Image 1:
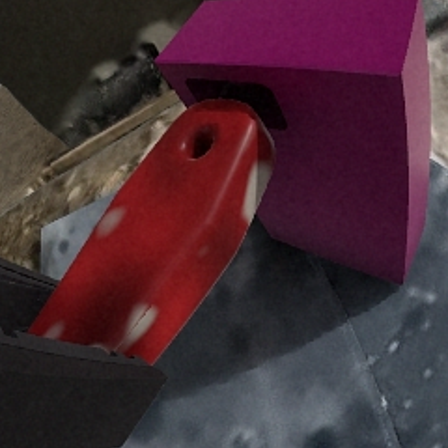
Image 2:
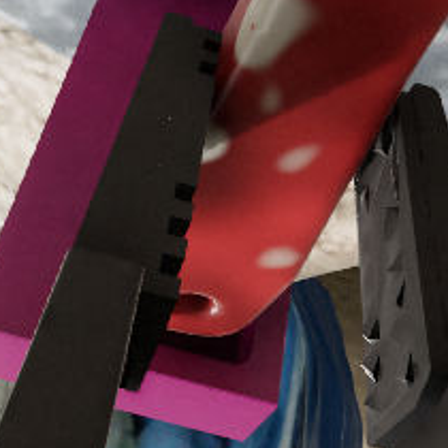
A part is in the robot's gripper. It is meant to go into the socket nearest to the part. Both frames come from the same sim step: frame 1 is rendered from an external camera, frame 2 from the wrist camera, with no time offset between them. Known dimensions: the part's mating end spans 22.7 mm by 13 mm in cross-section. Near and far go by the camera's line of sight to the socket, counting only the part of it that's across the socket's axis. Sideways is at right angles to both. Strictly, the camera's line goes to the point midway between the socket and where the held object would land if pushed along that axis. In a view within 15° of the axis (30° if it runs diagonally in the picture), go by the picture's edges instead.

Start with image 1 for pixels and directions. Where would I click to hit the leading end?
(239, 114)

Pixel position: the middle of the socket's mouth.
(234, 103)

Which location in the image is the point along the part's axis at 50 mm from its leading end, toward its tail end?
(102, 323)

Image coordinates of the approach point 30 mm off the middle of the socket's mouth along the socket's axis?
(156, 218)

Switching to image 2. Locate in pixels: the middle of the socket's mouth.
(192, 311)

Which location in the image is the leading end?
(182, 299)

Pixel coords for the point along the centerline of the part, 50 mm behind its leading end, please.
(266, 142)

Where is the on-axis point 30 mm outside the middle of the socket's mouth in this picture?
(233, 238)

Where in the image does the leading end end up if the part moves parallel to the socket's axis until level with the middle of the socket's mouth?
(179, 304)

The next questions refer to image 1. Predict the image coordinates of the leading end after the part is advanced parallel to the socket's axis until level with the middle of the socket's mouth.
(244, 106)

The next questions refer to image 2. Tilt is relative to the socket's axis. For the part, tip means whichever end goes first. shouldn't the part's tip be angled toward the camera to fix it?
no

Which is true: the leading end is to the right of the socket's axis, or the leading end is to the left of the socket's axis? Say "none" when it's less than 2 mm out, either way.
left

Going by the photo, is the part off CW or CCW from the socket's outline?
It's off 3° CCW.

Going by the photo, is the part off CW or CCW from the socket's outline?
It's off 3° CCW.
